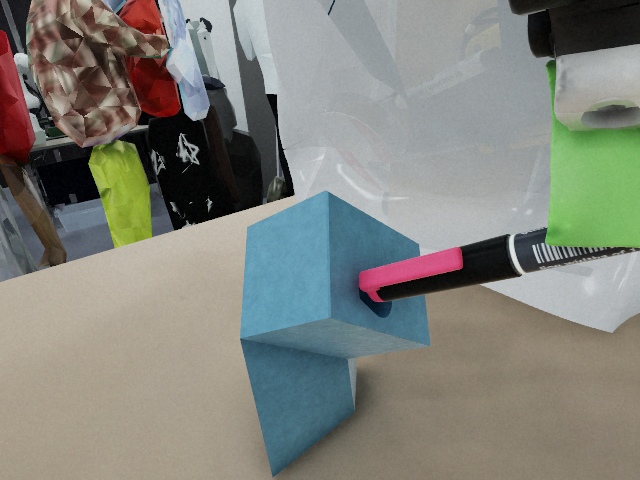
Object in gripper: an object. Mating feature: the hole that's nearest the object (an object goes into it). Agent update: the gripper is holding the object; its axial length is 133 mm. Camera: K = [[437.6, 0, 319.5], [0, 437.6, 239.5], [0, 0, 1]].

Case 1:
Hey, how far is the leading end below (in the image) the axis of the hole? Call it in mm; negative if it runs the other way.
-3
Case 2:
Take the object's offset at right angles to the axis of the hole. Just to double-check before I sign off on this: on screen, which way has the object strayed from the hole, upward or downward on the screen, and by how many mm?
Upward, 3 mm
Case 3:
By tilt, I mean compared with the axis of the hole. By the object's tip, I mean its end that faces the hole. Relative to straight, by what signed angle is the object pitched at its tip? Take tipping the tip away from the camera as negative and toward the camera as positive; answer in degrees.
-2°
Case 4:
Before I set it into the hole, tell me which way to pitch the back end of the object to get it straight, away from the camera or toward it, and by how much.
Away from the camera by 2°
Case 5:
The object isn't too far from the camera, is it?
No, it isn't.
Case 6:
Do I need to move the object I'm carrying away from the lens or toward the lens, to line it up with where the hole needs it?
I need to move it away from the lens.
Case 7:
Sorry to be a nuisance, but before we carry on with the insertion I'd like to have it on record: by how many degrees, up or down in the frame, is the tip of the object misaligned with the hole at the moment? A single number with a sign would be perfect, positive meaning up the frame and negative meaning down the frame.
+2°
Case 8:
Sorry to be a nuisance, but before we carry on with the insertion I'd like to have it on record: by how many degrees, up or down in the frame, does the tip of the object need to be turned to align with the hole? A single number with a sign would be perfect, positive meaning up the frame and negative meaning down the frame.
-2°
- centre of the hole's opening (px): (376, 293)
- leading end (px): (371, 285)
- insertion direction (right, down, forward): [-0.75, 0.28, 0.60]
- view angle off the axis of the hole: 58 degrees
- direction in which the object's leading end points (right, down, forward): [-0.73, 0.25, 0.64]
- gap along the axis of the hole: 2 mm
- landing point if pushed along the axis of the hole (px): (365, 287)
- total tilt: 3 degrees
